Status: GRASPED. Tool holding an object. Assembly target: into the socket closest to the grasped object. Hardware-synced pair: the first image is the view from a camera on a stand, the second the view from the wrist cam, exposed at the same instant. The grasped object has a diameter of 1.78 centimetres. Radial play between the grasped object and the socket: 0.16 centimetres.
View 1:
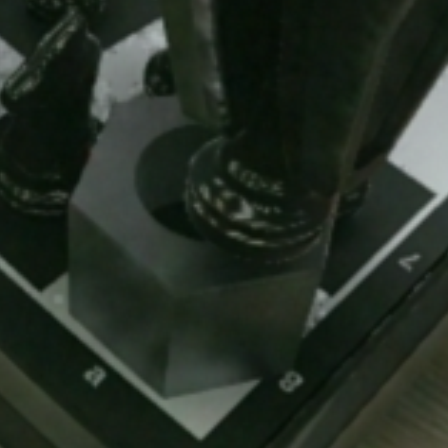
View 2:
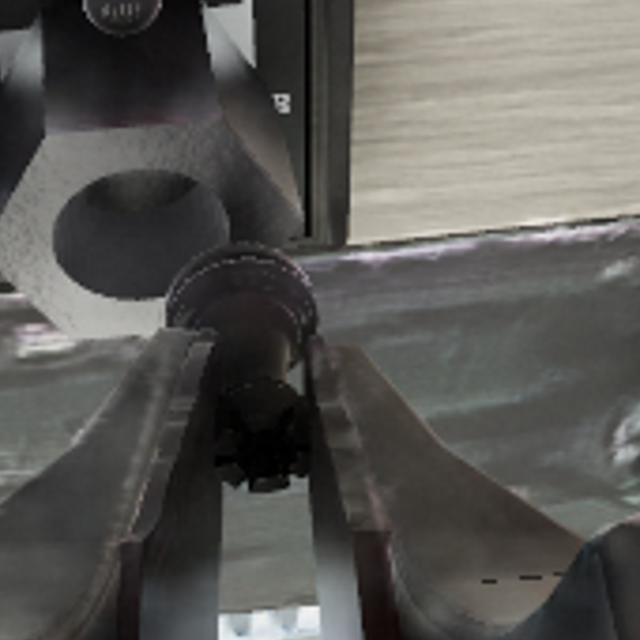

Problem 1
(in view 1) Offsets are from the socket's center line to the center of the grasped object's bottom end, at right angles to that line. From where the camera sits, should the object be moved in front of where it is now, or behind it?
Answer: behind
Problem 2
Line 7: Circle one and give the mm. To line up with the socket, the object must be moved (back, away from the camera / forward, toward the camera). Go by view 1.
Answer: Back, away from the camera, 10.4 mm
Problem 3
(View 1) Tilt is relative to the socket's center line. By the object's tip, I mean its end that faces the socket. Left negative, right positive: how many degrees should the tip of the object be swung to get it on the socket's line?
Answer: 5°
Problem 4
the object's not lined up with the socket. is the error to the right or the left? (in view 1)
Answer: to the right
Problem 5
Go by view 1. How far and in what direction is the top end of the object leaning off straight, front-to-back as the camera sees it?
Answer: 10° away from the camera
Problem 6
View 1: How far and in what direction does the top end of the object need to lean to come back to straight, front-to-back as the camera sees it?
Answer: 10° toward the camera
